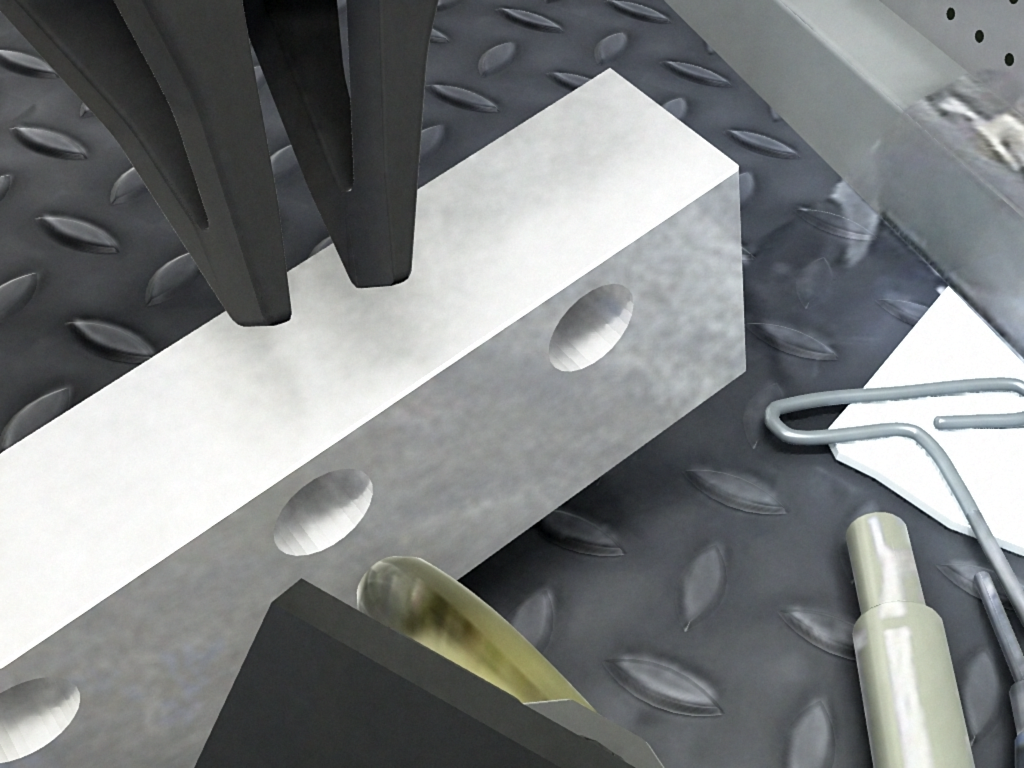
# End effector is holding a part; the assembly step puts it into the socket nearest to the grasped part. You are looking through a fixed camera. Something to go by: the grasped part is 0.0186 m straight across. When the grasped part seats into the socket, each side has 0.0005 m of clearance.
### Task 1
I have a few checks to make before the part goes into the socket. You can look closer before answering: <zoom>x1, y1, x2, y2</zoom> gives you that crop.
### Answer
<zoom>170, 340, 580, 750</zoom>
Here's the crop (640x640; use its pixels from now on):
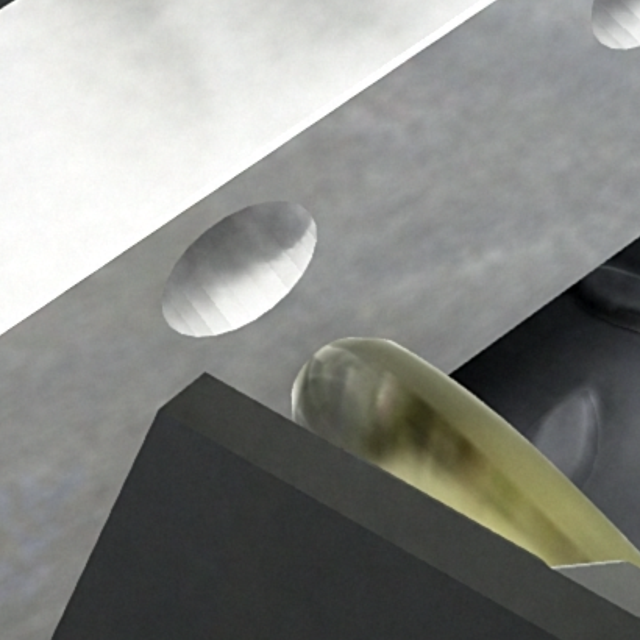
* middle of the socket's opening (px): [240, 269]
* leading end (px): [328, 376]
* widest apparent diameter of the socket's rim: 180 px
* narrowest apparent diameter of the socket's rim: 101 px
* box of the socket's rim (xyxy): [161, 200, 316, 336]
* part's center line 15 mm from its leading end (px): [414, 458]
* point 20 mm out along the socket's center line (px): [336, 392]
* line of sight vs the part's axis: 56°
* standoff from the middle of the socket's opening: 0.0150 m
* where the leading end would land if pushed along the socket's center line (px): [258, 285]
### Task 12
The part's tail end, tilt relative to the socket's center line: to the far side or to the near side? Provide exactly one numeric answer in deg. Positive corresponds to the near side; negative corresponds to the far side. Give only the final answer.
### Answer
4
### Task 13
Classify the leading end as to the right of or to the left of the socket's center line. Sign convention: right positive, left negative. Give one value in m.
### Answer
0.0004
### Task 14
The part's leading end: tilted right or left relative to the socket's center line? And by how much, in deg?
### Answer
7° left
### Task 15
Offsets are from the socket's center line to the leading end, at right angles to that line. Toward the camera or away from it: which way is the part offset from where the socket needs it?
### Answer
Away
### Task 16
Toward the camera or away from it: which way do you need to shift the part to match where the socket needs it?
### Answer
Toward
